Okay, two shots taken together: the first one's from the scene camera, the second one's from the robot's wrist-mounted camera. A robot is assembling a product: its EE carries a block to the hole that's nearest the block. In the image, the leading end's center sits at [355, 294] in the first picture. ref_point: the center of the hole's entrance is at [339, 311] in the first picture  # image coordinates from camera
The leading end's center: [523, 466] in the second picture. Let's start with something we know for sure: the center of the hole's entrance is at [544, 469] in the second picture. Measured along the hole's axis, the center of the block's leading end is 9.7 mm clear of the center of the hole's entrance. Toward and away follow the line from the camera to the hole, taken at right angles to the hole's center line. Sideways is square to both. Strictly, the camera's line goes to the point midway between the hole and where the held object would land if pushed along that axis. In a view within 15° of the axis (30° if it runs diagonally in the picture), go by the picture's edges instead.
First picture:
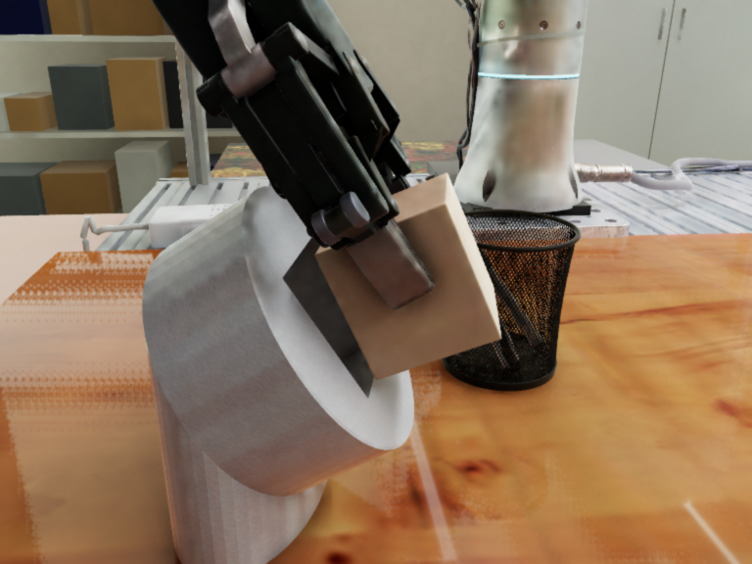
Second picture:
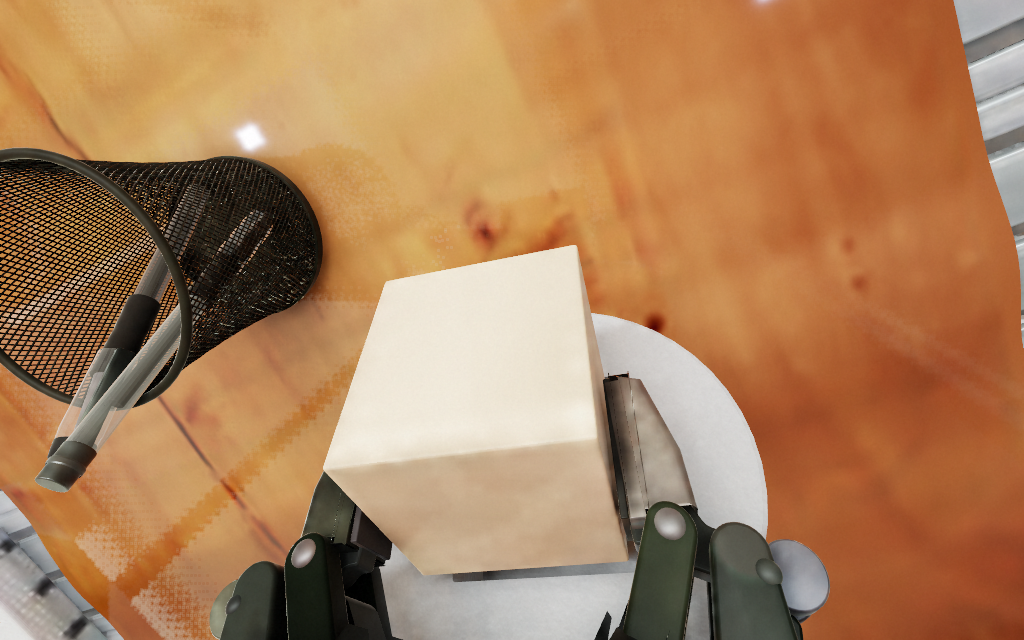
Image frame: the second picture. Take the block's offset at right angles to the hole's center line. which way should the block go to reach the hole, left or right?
right

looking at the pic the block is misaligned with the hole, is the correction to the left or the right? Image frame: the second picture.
to the right

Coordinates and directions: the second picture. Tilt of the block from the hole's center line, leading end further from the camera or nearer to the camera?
nearer

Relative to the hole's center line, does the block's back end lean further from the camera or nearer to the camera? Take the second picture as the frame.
further

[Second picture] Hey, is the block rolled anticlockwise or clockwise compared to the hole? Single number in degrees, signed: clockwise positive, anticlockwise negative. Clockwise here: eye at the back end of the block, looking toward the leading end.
0

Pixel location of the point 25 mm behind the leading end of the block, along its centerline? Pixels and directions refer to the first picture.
[404, 275]

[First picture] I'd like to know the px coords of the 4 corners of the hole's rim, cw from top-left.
[313, 234], [384, 337], [368, 399], [282, 278]

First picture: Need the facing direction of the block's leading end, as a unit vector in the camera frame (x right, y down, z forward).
[-0.91, 0.34, 0.25]

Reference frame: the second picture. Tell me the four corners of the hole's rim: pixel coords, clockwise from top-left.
[464, 395], [622, 374], [653, 571], [452, 582]

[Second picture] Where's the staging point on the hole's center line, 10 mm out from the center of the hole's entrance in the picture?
[538, 457]

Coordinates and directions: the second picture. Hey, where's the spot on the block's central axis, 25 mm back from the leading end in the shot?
[503, 420]

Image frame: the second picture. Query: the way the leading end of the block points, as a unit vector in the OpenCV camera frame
[0.25, 0.71, 0.66]

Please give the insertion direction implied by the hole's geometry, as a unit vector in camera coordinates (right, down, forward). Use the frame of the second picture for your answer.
[0.24, 0.60, 0.76]

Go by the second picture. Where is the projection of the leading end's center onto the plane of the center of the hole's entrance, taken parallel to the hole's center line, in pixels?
[530, 477]

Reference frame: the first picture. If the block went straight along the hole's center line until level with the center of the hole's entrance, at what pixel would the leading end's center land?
[338, 303]

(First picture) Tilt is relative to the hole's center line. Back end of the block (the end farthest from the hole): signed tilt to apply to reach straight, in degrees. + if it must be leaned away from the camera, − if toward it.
-3°

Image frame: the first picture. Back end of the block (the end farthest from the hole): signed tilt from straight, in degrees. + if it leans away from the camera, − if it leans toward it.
3°
